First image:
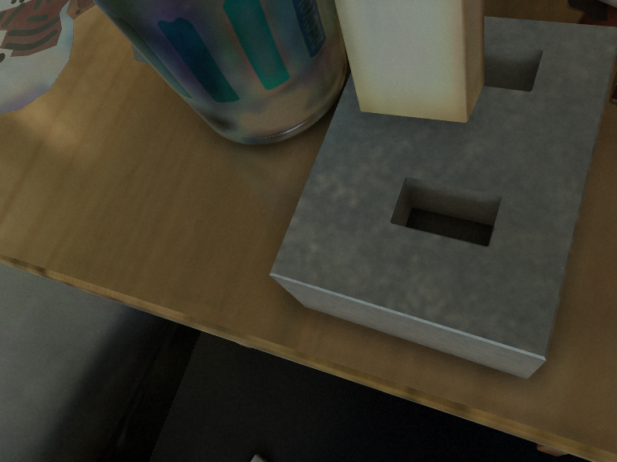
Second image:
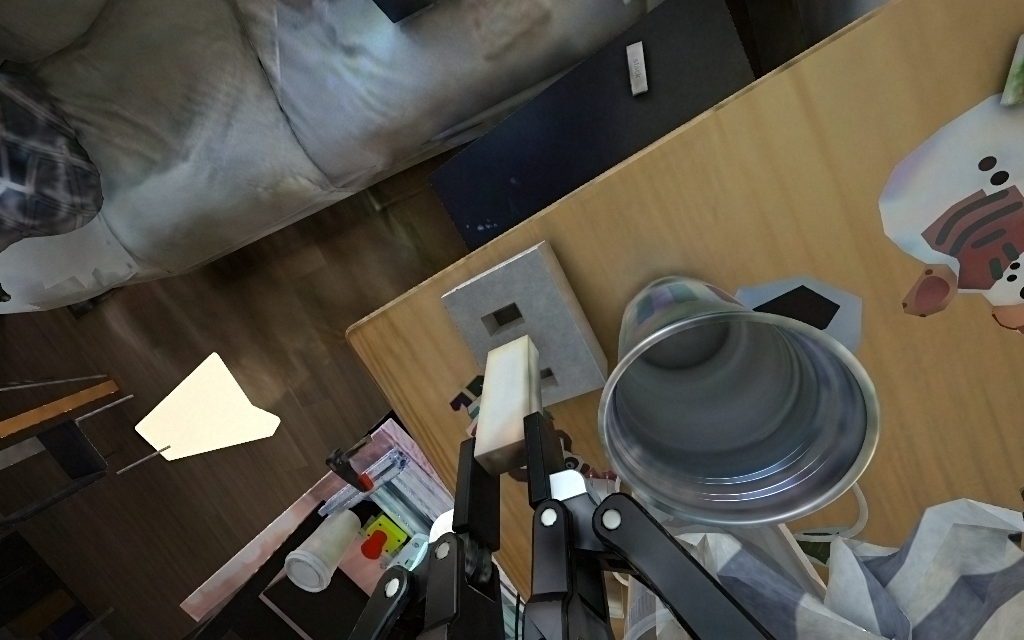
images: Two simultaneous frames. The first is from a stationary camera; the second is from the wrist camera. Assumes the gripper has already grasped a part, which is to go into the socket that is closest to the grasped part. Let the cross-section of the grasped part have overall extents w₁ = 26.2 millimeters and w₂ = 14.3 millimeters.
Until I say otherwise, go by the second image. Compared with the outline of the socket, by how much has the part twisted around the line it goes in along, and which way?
Clockwise, 2°.
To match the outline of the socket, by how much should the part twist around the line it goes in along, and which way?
Anticlockwise, 2°.
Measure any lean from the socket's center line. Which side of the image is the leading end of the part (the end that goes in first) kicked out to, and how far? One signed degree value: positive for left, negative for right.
12°
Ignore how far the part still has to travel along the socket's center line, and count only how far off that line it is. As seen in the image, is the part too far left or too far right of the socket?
Too far right
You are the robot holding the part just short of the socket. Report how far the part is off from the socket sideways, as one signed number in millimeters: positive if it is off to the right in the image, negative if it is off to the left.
+14.6 mm
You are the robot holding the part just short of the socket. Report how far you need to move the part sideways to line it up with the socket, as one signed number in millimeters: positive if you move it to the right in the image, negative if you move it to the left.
-14.6 mm
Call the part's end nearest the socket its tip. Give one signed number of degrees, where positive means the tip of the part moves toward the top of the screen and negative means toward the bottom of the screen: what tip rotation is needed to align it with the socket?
-10
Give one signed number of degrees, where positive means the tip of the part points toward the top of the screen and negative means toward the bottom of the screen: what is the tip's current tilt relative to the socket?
10
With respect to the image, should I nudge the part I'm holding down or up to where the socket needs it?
up
